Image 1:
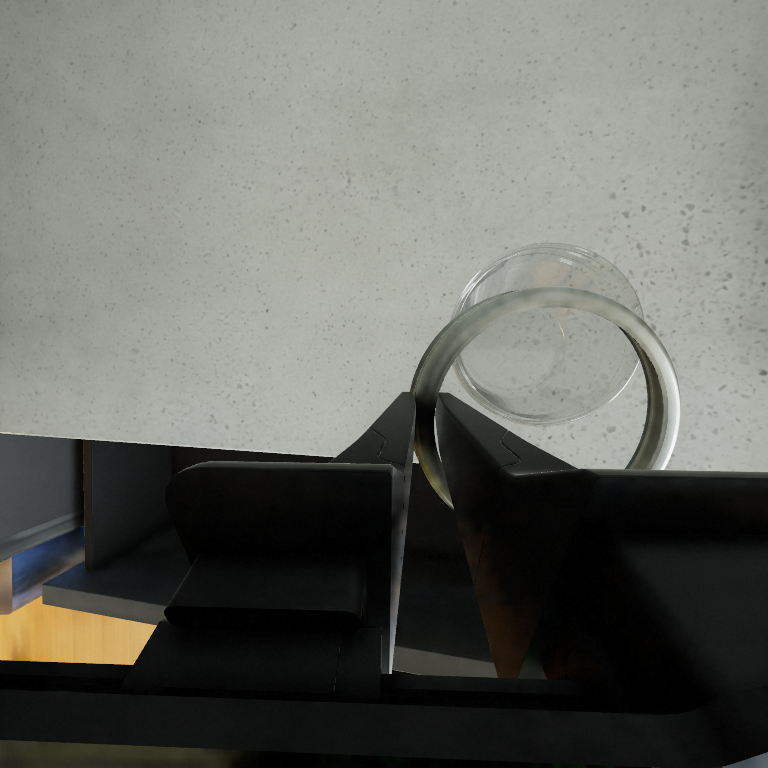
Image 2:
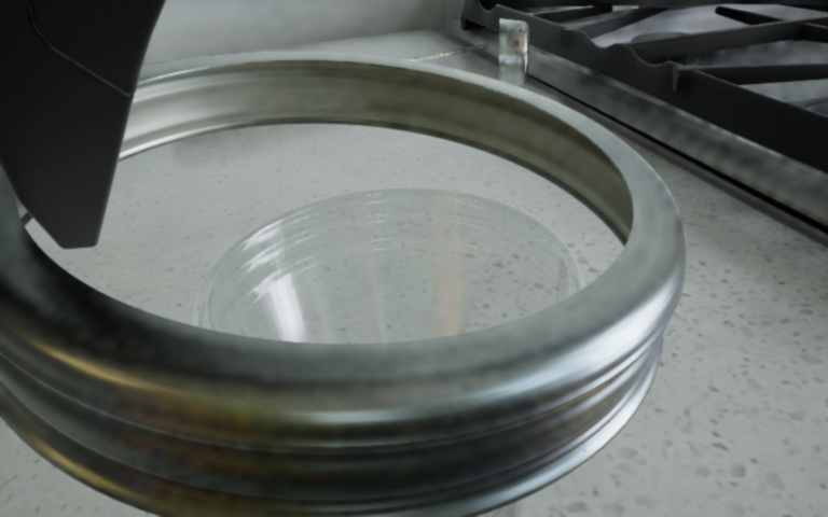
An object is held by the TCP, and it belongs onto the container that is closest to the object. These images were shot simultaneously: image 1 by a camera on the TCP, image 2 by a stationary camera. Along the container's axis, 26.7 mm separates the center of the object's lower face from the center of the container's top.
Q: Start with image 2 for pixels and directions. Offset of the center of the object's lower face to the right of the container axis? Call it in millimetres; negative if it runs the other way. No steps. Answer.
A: -7.5
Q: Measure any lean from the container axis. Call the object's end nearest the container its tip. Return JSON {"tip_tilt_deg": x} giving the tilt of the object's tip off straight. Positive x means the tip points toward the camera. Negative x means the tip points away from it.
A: {"tip_tilt_deg": -4}
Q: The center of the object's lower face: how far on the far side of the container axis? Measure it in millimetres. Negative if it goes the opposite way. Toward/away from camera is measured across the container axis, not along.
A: -33.9
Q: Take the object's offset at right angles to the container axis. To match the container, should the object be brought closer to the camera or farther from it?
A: Farther
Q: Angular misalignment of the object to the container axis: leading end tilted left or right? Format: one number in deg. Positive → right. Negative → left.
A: -8
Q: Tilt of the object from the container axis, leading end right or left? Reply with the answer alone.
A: Left
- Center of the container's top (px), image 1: [544, 335]
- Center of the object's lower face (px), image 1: [527, 412]
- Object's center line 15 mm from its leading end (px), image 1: [547, 422]
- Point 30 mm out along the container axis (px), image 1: [575, 325]
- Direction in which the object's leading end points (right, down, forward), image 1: [0.03, -0.14, 0.99]
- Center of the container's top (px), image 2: [388, 267]
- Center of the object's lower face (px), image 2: [342, 244]
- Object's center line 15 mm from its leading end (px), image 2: [345, 149]
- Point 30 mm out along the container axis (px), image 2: [376, 135]
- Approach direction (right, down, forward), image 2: [0.05, 0.84, 0.53]
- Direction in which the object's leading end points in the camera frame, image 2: [-0.10, 0.81, 0.57]
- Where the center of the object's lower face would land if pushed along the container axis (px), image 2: [361, 379]
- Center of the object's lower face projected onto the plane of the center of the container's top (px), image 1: [509, 404]
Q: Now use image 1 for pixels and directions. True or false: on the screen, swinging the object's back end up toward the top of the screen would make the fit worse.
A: False
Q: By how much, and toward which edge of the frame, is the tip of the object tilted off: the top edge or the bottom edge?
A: 5° toward the top edge
